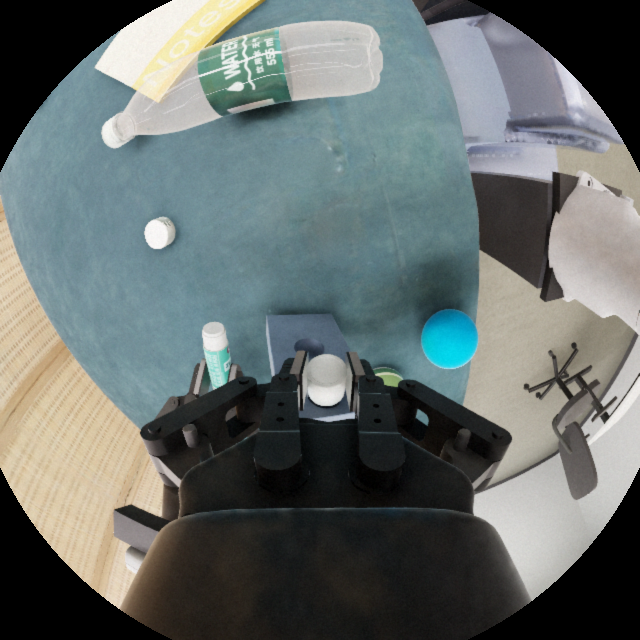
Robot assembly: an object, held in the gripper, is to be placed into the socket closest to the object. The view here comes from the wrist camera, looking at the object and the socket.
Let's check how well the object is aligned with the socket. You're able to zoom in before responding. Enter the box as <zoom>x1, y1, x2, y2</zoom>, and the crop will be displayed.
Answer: <zoom>270, 340, 370, 440</zoom>
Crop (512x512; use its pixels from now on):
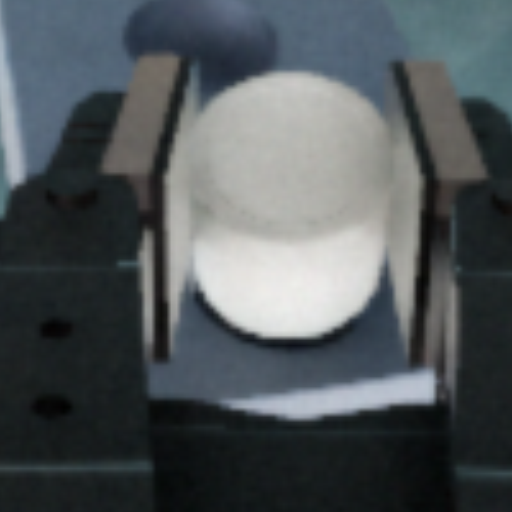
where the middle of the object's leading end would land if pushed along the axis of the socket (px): (284,271)
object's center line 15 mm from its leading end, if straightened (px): (305,179)
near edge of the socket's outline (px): (264,347)
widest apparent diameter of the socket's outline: 191 px
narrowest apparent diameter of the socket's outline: 144 px
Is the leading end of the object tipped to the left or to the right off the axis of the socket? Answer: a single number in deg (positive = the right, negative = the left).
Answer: 6
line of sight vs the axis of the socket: 40°
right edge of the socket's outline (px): (375,294)
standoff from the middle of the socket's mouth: 0.0033 m
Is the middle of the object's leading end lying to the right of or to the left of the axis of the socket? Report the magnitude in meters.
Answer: 0.0002 m right
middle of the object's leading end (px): (288,256)
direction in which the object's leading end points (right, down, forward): [0.01, 0.72, 0.69]
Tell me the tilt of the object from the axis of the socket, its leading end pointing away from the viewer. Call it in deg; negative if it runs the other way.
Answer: 12
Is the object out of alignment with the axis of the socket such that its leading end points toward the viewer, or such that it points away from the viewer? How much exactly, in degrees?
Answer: 12° away
